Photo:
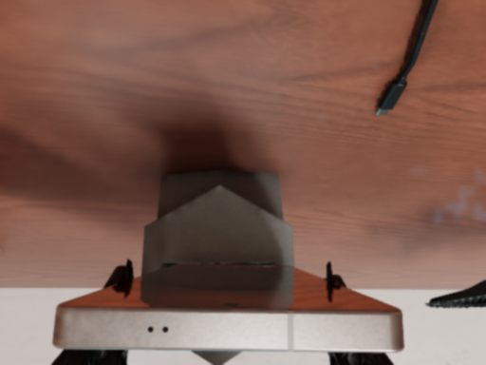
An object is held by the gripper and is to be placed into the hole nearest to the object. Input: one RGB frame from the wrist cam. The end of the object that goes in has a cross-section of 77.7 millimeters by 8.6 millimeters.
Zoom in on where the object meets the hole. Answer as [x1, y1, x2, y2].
[110, 135, 340, 365]
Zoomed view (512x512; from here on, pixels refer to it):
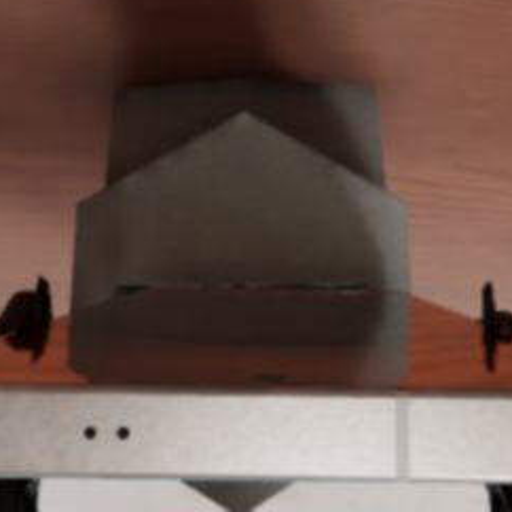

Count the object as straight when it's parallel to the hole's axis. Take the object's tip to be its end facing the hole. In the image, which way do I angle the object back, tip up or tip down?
Tip down

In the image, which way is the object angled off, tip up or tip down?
Tip up

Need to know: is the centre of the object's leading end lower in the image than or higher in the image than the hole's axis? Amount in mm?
lower, 0.4 mm

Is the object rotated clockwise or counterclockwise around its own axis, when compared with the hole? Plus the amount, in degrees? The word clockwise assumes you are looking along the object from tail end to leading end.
clockwise, 1°
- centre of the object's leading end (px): (274, 302)
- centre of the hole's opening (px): (242, 300)
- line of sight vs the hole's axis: 2°
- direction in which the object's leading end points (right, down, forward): [-0.02, 0.18, 0.98]
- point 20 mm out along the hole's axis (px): (239, 299)

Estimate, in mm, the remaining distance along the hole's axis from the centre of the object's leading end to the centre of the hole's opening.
Unclear when looking along the axis: about 0 to 21 mm. A side view would settle it.
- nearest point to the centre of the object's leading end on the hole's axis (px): (241, 300)
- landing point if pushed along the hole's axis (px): (274, 302)
